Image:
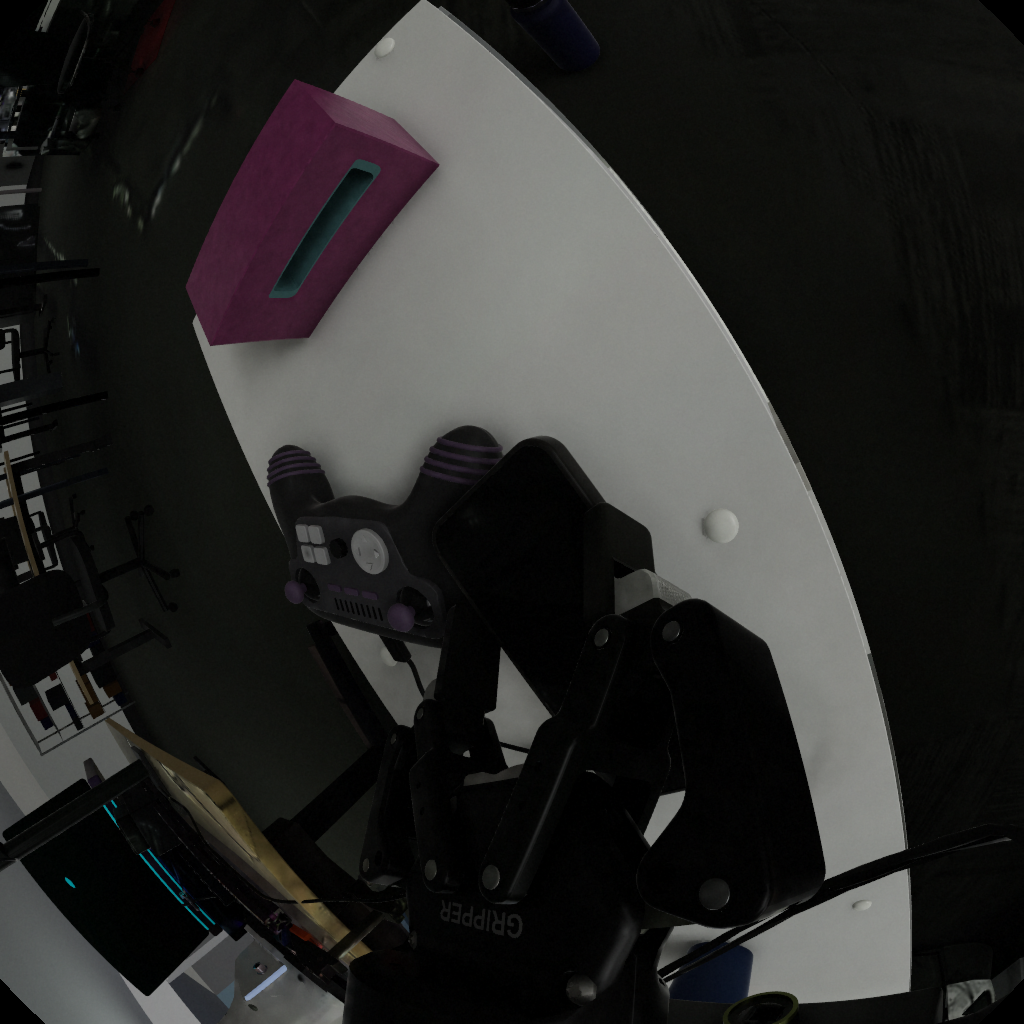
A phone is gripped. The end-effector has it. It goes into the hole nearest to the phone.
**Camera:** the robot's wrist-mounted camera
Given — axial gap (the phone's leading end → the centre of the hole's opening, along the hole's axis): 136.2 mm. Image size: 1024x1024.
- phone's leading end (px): x=479, y=483
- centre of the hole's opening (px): x=320, y=233
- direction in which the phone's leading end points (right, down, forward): [-0.57, -0.81, 0.11]
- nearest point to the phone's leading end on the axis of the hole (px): x=487, y=481
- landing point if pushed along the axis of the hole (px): x=308, y=227
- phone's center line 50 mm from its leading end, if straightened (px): x=560, y=603
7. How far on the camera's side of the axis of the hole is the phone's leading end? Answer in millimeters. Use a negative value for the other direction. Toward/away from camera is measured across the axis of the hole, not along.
8.0
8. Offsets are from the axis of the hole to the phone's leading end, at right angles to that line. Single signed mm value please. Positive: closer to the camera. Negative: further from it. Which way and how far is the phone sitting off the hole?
8.0
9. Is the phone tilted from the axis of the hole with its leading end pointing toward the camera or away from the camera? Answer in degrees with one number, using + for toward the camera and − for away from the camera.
-5
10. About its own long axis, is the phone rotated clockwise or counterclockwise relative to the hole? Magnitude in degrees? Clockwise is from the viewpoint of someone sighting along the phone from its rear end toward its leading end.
counterclockwise, 4°
